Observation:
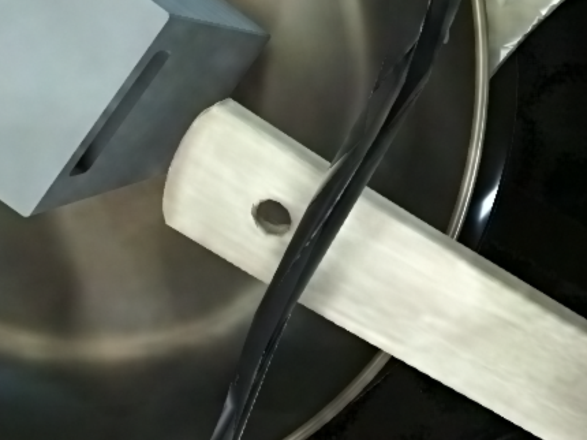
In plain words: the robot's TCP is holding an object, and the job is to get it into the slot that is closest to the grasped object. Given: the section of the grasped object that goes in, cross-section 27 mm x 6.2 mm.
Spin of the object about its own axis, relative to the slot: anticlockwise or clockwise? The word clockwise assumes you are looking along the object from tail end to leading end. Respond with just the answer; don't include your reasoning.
anticlockwise
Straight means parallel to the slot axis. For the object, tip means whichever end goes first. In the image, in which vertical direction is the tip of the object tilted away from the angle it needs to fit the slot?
Down
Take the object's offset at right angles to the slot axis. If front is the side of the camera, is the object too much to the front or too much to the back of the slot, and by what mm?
Too much to the front, 4 mm.
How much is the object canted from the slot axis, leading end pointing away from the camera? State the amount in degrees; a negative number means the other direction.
5
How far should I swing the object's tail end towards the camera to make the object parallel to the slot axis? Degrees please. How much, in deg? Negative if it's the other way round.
-5
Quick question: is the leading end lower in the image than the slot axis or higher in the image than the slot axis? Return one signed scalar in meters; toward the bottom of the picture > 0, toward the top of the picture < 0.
-0.001
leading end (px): (179, 151)
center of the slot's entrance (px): (120, 113)
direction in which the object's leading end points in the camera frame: [-0.86, -0.51, -0.01]
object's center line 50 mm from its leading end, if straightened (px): (400, 312)
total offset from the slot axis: 0.004 m
